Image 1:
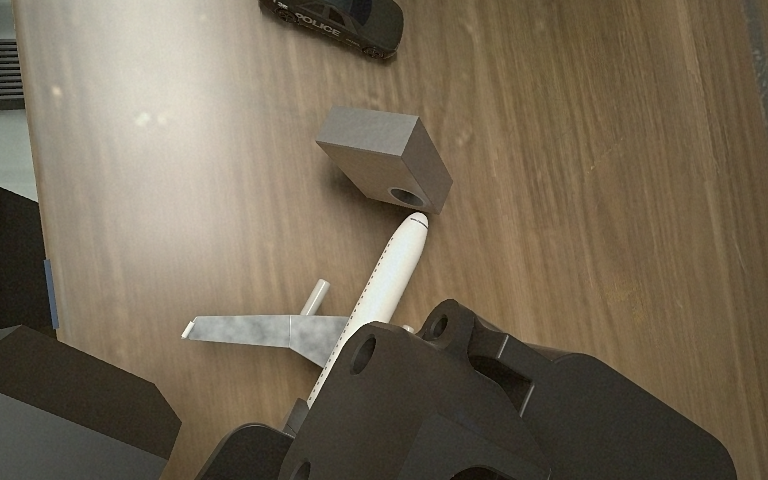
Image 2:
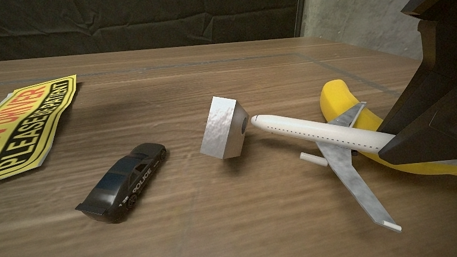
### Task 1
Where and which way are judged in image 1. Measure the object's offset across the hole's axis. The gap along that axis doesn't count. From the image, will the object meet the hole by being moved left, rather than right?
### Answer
Yes
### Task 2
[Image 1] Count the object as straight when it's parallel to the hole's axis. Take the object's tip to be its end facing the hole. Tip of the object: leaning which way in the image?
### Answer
Right
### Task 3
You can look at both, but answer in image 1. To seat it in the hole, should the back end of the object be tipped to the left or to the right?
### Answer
right
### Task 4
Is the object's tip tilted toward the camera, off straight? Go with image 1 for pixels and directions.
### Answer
No.
